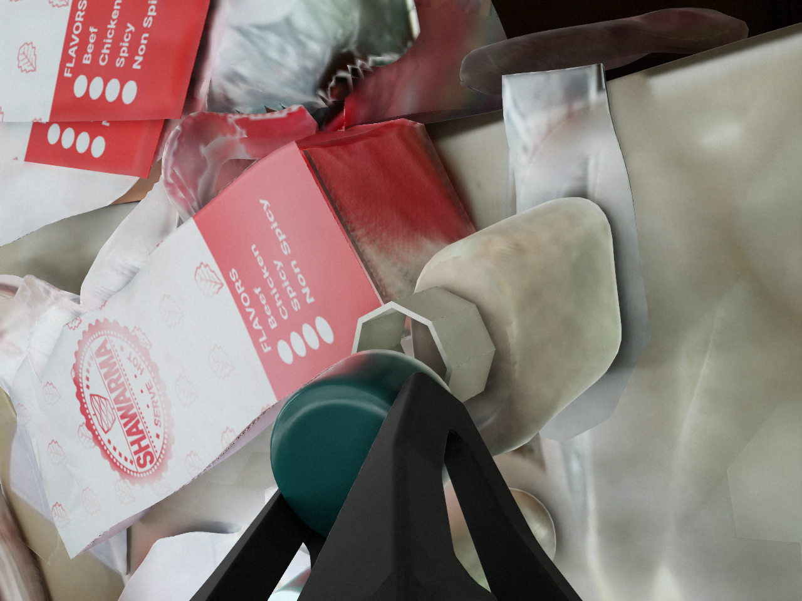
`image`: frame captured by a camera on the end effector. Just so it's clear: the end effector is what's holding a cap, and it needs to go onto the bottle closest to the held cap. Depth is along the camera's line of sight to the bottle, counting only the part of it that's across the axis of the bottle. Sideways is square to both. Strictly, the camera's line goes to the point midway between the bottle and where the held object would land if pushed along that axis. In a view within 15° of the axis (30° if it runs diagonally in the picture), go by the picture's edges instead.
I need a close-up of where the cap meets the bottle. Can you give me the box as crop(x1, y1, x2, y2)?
crop(260, 271, 590, 601)
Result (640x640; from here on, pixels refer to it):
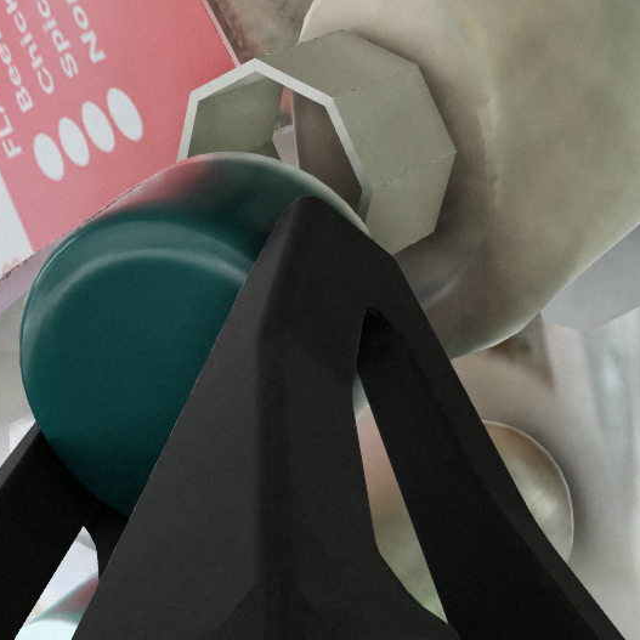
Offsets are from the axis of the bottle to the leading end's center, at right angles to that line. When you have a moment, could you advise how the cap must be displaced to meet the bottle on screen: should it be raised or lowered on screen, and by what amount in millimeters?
Raised, 11 mm
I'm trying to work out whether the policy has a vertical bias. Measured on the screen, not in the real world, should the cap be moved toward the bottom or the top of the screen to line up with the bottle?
Top
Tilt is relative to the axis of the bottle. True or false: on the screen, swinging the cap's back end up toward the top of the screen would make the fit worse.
False
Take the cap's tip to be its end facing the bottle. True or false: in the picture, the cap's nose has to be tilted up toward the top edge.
False
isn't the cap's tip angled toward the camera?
no
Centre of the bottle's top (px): (268, 182)
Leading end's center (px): (245, 302)
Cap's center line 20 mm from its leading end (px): (175, 374)
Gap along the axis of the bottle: 11 mm
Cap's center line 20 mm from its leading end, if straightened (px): (125, 364)
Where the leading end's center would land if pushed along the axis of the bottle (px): (303, 272)
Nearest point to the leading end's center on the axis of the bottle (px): (208, 208)
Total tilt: 18 degrees
